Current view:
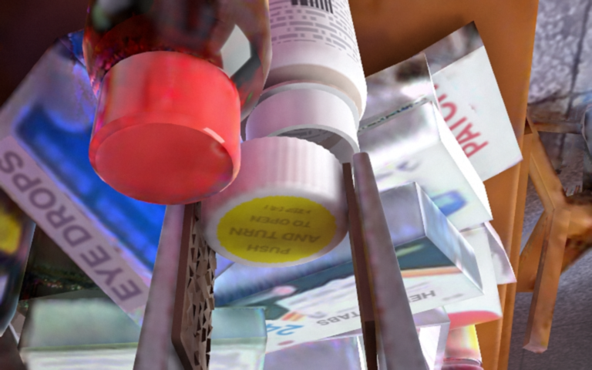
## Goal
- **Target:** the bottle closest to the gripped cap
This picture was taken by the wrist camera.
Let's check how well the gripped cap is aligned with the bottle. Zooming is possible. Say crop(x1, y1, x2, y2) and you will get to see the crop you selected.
crop(170, 0, 530, 360)
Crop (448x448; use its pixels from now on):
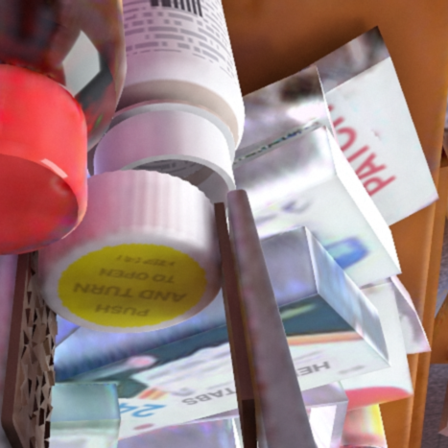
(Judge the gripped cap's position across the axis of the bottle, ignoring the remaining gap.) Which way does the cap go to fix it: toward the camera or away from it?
Away from the camera, 2 mm.
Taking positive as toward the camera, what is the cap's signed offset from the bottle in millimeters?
+2 mm
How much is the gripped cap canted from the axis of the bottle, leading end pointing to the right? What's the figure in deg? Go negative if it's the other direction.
1
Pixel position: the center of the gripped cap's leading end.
[128, 229]
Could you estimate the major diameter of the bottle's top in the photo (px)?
140
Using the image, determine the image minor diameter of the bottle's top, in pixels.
89
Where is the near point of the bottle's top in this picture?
[163, 154]
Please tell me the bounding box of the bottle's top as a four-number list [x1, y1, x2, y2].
[96, 154, 235, 245]
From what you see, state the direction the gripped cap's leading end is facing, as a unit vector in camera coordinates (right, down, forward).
[-0.07, -0.79, 0.62]
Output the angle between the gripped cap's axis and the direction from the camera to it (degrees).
52
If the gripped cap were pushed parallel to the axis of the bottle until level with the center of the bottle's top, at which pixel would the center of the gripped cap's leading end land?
[126, 200]
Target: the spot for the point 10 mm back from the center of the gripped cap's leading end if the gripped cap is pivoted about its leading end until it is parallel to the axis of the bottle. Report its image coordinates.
[131, 268]
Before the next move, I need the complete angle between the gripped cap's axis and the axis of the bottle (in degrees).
1
